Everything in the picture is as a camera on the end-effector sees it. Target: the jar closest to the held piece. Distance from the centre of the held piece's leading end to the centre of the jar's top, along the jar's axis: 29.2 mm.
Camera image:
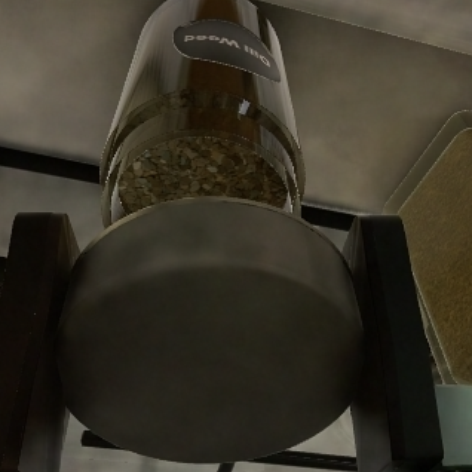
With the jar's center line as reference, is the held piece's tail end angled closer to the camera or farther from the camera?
farther

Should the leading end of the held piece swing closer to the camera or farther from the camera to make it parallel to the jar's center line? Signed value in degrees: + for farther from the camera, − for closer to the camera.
+3

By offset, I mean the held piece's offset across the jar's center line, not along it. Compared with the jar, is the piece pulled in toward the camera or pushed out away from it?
Pulled in

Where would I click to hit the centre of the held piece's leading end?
(214, 311)

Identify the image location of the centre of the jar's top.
(202, 218)

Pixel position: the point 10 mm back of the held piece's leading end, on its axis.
(213, 360)

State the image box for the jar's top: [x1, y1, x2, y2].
[101, 128, 301, 293]

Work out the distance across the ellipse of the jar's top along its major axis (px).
200 px

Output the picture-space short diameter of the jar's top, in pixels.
163 px

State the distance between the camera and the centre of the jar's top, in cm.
12.6 cm

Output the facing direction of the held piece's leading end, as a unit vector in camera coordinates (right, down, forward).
[-0.08, -0.62, 0.78]

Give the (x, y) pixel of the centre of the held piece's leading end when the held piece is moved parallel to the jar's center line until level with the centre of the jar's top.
(216, 208)

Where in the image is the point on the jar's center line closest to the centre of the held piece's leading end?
(197, 322)
